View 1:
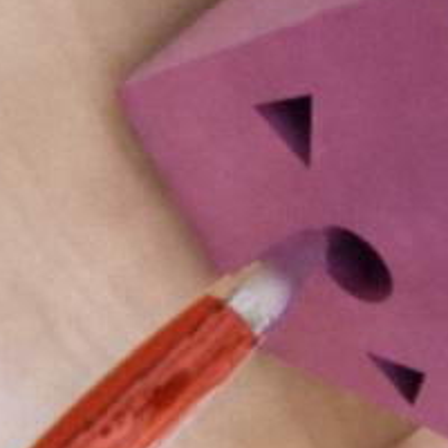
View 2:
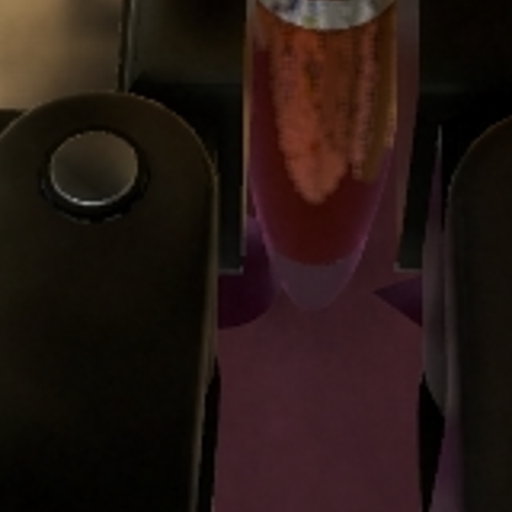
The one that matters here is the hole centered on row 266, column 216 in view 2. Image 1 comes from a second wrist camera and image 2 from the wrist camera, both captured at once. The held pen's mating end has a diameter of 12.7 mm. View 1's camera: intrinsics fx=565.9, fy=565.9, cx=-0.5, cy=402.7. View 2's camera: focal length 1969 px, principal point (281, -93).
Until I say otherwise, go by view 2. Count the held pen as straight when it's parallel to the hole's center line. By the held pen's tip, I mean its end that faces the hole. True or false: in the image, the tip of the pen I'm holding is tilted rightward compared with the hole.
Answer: True

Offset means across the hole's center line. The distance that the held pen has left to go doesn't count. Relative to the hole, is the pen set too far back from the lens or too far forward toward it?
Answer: Too far forward toward the lens, 3.1 mm.

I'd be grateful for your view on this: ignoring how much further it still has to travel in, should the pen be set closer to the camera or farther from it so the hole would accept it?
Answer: farther

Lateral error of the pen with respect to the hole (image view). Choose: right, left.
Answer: Right

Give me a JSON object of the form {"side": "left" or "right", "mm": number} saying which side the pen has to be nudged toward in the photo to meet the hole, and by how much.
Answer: {"side": "left", "mm": 9.7}

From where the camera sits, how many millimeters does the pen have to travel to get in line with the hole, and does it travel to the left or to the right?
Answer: 9.7 mm, to the left
